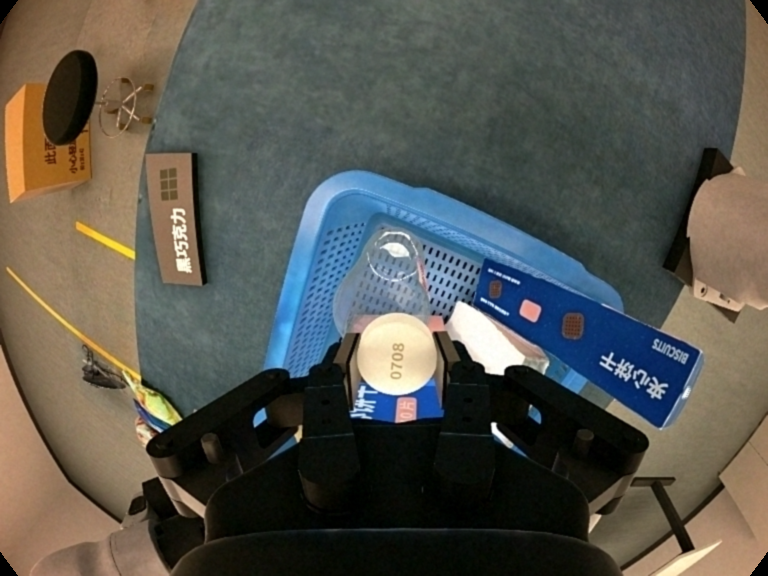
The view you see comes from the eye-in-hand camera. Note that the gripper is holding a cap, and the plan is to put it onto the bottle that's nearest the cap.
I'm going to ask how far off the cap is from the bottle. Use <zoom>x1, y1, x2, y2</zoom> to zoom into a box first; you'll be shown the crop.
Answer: <zoom>310, 230, 490, 410</zoom>
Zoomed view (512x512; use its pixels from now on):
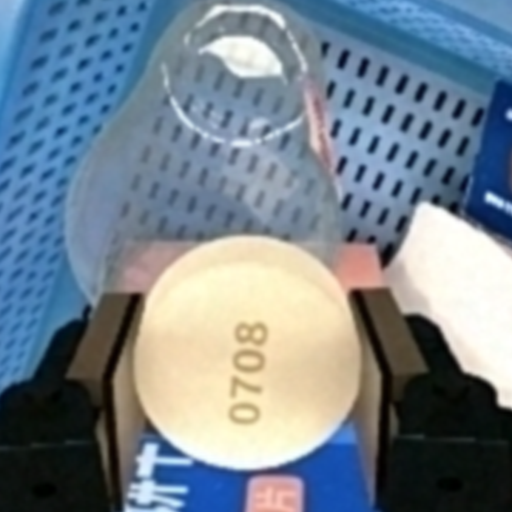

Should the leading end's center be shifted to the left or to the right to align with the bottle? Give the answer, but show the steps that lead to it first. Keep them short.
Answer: Leading end at (247,332), bottle at (182,314)
Gap along the axis ≈ 5.2 mm
Pushed straight on, it lands at (248,317)
Its miss has a component of 66.1 px to the right
Scale that way ≈ 5.65 px/mm
Offset = 66.1 / 5.65 = 11.7 mm
Answer: Left

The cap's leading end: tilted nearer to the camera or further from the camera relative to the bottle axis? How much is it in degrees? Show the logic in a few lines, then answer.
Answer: Leading end at (247,332)
10 mm back along its center line: (247,357)
If it were straight, that would be at (243,363)
The difference has a component of 7.1 px nearer to the camera
At about 5.17 px/mm, that's 7.1 / 5.17 = 1.4 mm
Its tail end leans asin(1.4 / 10) = 8° that way, so its leading end points further from the camera
Answer: Further, 8 degrees

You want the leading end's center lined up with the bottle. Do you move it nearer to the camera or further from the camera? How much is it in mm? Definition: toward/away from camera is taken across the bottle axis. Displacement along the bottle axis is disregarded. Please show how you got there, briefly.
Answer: Leading end at (247,332), bottle at (182,314)
Gap along the axis ≈ 5.2 mm
Pushed straight on, it lands at (248,317)
Its miss has a component of 9.6 px nearer to the camera
Scale that way ≈ 4.86 px/mm
Offset = 9.6 / 4.86 = 2.0 mm
Answer: Further, 2.0 mm

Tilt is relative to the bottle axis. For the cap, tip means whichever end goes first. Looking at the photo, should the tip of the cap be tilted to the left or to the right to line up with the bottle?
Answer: To the right.

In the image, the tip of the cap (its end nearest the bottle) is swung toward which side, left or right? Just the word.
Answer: left

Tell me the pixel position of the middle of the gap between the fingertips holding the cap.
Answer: (247,357)

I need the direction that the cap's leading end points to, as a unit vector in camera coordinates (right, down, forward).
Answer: [0.03, -0.23, 0.97]

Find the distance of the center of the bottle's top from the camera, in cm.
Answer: 16.3 cm
